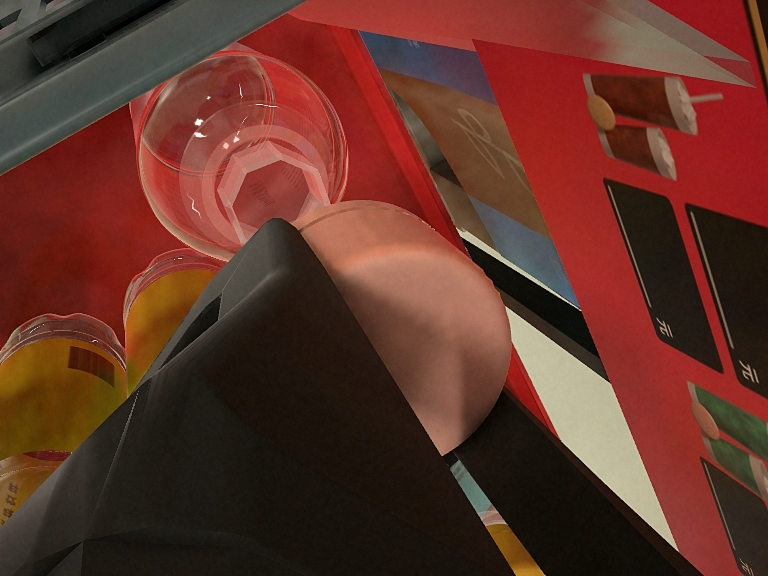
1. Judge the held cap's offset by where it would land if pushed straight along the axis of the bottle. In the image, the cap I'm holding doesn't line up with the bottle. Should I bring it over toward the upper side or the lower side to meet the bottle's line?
lower

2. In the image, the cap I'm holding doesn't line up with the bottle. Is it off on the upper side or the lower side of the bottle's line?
upper

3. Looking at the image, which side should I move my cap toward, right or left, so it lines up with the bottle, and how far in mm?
Right, 4.1 mm

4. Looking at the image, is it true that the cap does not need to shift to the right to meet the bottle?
No

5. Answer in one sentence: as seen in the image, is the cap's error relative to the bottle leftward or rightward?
Its error is leftward.
